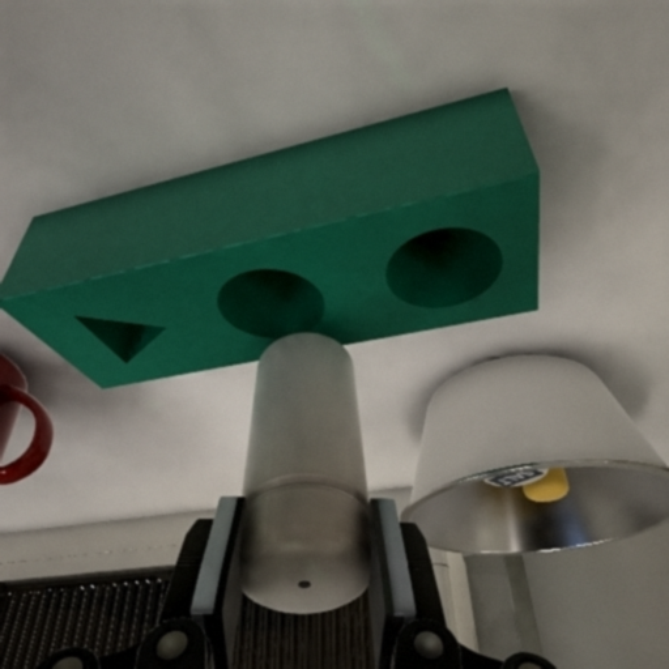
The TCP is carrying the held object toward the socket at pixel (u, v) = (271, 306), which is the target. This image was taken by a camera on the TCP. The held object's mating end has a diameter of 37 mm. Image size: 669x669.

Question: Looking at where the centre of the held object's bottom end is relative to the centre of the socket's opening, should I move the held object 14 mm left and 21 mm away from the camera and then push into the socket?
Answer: Not yet. That move goes the wrong way. Swing the held object's tail end 18° away from the camera, pivoting on its leading end. Shift the held object 14 mm left and 21 mm towards the camera. Then slide it straight in.
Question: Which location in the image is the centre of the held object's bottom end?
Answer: (306, 368)
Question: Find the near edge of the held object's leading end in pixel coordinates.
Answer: (309, 330)
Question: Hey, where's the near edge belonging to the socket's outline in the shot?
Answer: (271, 269)
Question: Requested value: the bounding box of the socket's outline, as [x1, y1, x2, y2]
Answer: [217, 269, 324, 337]
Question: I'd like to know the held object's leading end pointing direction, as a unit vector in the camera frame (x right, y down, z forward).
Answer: [-0.04, -0.58, 0.81]
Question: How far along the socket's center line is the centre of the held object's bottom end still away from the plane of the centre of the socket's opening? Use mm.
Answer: 13 mm
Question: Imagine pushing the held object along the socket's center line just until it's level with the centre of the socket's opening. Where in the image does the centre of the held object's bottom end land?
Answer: (306, 341)
